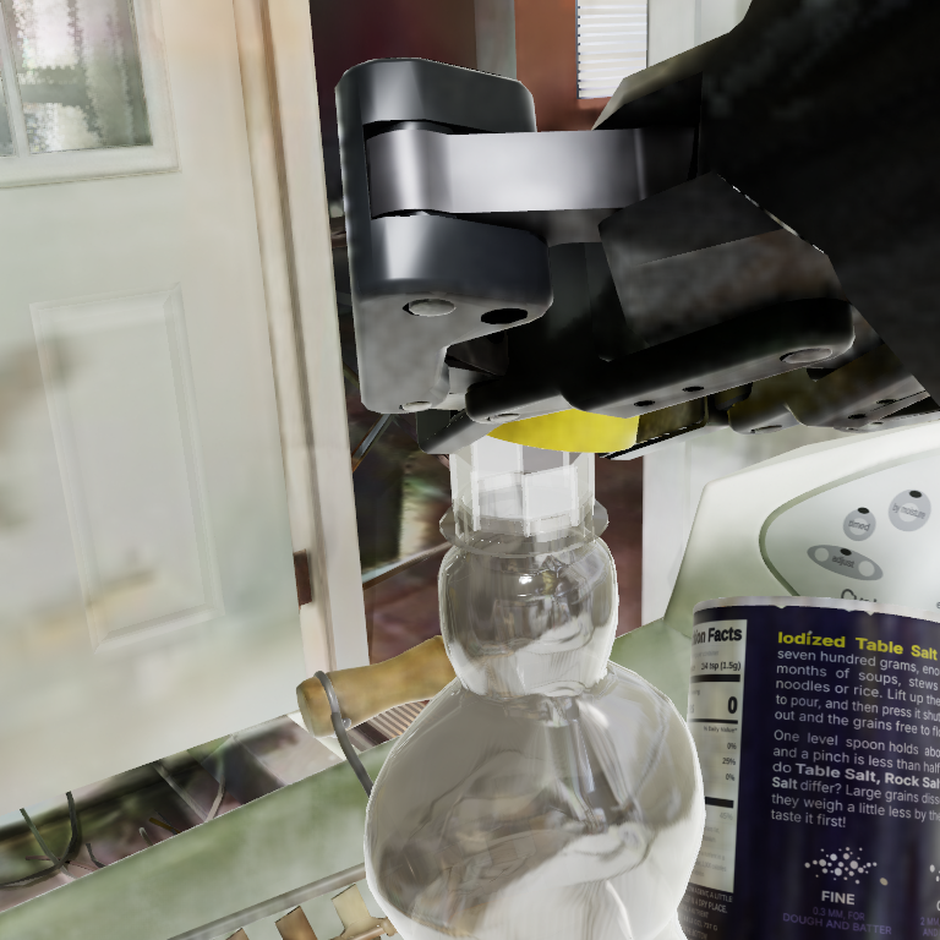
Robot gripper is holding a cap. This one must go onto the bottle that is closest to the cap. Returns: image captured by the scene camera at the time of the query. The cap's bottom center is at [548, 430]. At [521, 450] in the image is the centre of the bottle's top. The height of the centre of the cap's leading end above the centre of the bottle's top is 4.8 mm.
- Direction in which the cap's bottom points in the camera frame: [-0.12, 0.96, 0.25]
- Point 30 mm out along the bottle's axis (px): [516, 303]
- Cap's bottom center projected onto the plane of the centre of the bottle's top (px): [549, 452]
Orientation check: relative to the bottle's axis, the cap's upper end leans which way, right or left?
Right
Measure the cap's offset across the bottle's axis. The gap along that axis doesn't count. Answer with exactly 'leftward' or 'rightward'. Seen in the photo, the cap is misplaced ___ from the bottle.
rightward
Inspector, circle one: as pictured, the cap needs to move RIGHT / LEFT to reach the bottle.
Left
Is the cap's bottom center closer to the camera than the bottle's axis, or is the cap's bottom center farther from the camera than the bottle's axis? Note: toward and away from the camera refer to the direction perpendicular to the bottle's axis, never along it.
Closer
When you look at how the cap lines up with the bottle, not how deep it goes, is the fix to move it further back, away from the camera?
Yes
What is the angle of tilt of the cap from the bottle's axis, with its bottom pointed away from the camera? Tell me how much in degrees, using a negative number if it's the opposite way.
-6
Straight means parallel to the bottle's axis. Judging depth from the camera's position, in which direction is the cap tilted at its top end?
Away from the camera's position
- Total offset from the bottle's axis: 5.9 mm
